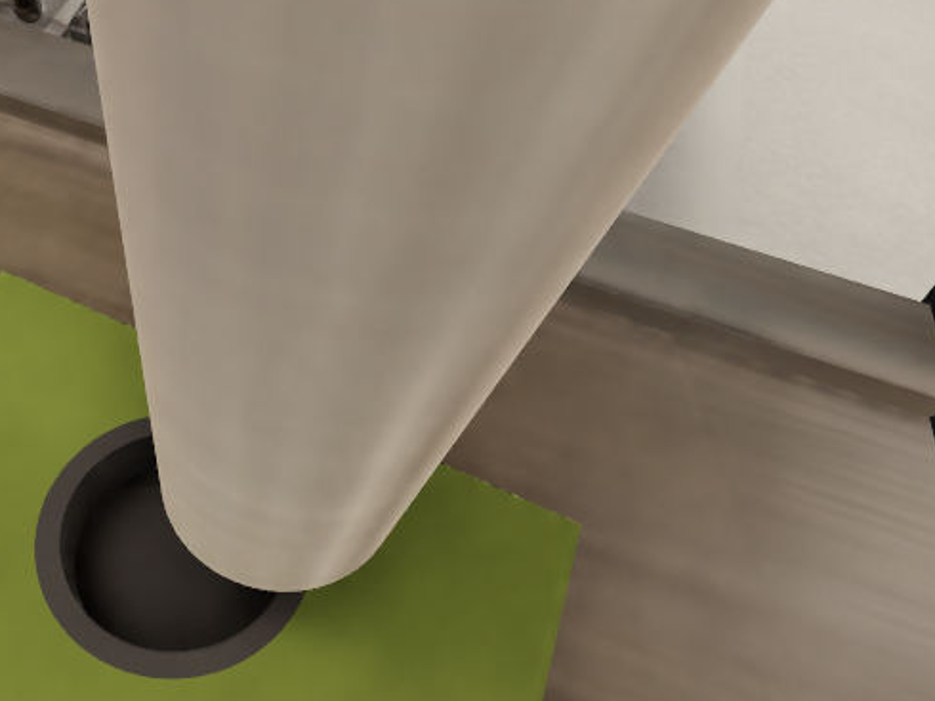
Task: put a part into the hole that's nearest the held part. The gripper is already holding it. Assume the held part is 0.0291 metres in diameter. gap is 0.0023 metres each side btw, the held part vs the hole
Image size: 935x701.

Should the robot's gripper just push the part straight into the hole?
Not yet. Tilt the part's upper end 3° toward the viewer, pivoting on its lower end. Shift the part 12.6 mm to the left and 3.1 mm toward the viewer. Then slide it straight in.
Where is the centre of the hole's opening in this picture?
(177, 532)
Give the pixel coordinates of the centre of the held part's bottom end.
(279, 477)
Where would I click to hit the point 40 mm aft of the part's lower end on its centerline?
(349, 176)
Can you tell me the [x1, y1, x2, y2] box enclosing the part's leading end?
[161, 383, 395, 592]
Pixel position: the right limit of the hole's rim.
(291, 546)
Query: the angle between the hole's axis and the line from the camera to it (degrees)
20°
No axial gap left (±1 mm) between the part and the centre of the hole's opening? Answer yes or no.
no
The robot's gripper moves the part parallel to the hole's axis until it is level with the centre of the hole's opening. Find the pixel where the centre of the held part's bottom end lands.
(264, 523)
